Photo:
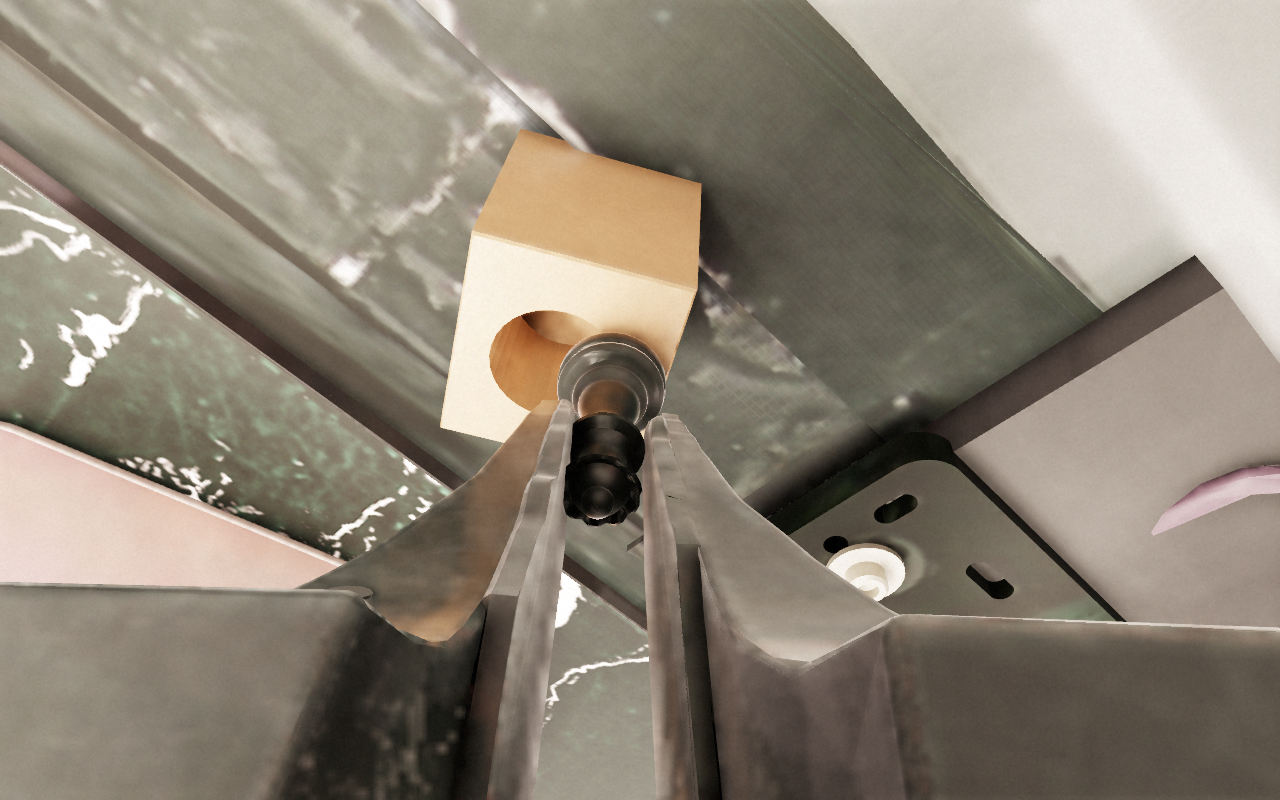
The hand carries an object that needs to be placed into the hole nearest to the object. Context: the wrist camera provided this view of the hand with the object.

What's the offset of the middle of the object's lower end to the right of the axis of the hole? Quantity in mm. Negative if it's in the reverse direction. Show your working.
Leading end at (612, 380), hole at (553, 365)
Gap along the axis ≈ 2.7 mm
Pushed straight in, it lands at (613, 372)
Its miss has a component of 60.3 px to the right
Scale that way ≈ 5.52 px/mm
Offset = 60.3 / 5.52 = 10.9 mm
=> 10.9
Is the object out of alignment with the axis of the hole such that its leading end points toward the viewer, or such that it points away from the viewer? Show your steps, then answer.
If it were straight, the object would be seen about 36° from end-on
It's seen about 26° from end-on
Its rear end leans 36 - 26 = 10° toward the viewer, so its leading end points away from the viewer
=> Away
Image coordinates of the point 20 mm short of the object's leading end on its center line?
(605, 435)
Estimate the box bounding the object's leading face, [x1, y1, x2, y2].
[558, 331, 665, 427]
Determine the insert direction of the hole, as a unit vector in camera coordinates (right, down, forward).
[0.07, -0.59, 0.80]
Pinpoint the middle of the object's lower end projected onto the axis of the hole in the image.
(551, 374)
